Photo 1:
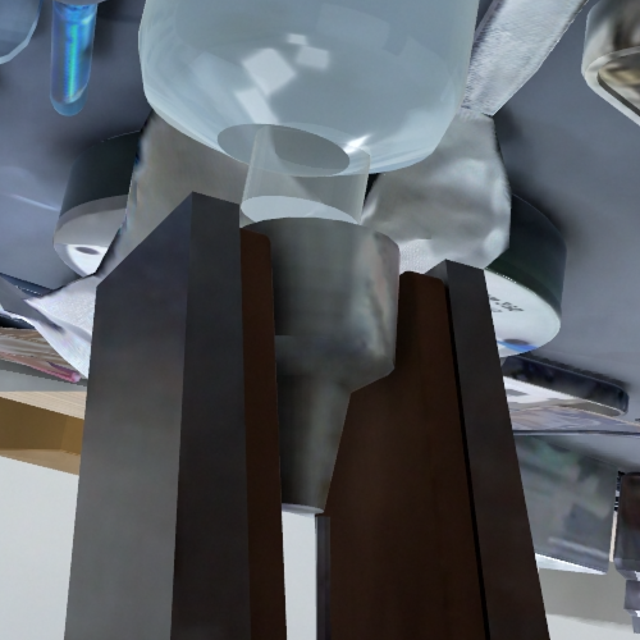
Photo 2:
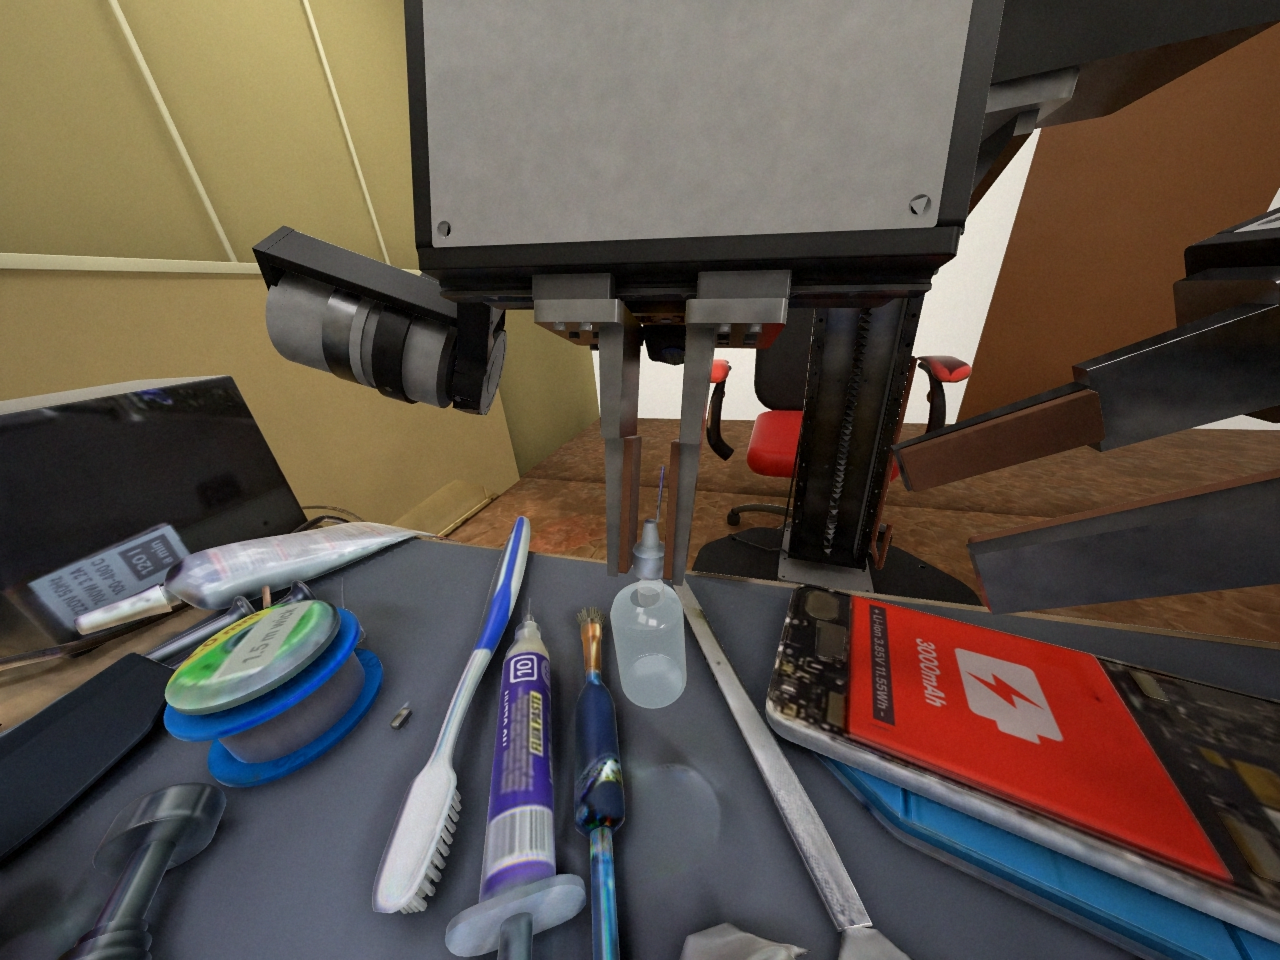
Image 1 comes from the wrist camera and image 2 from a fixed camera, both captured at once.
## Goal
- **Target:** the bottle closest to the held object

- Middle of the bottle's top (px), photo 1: (299, 218)
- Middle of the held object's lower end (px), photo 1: (315, 248)
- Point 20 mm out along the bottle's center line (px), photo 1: (255, 465)
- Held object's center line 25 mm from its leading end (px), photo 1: (289, 583)
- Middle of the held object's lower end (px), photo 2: (650, 570)
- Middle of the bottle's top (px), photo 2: (650, 585)
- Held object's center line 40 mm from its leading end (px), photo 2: (650, 466)
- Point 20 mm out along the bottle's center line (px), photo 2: (646, 538)
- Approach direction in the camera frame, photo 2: [0.08, 0.90, 0.43]
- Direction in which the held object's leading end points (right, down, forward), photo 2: [0.01, 0.94, 0.35]
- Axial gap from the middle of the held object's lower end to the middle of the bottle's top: 3.4 mm
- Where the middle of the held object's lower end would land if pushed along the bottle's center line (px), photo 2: (651, 577)
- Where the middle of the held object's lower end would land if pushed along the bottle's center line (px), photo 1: (322, 206)
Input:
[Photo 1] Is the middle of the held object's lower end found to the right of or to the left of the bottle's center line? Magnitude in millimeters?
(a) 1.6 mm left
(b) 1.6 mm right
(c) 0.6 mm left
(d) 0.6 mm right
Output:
b
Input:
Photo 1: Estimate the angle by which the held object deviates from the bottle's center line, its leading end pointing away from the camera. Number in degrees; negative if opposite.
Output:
3.8
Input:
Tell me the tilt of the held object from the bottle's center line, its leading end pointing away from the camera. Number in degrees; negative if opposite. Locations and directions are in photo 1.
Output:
3.8
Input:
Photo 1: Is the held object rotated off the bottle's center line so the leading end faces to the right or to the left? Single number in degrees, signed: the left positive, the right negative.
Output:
5.0
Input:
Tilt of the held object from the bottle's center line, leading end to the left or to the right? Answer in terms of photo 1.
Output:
Left
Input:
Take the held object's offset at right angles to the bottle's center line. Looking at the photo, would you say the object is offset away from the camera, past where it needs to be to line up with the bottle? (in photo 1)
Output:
No
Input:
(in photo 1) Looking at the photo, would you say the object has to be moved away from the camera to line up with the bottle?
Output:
Yes
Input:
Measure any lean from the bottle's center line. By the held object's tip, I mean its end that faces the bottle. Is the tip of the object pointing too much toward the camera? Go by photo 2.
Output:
Yes
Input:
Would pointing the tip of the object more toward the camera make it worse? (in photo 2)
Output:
Yes
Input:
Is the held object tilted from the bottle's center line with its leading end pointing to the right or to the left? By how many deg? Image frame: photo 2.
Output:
Left, 3.7°
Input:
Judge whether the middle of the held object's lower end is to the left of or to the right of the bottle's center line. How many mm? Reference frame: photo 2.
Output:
Right, 0.5 mm
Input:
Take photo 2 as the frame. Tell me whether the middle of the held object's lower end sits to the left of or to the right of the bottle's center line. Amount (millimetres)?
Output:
Right, 0.5 mm
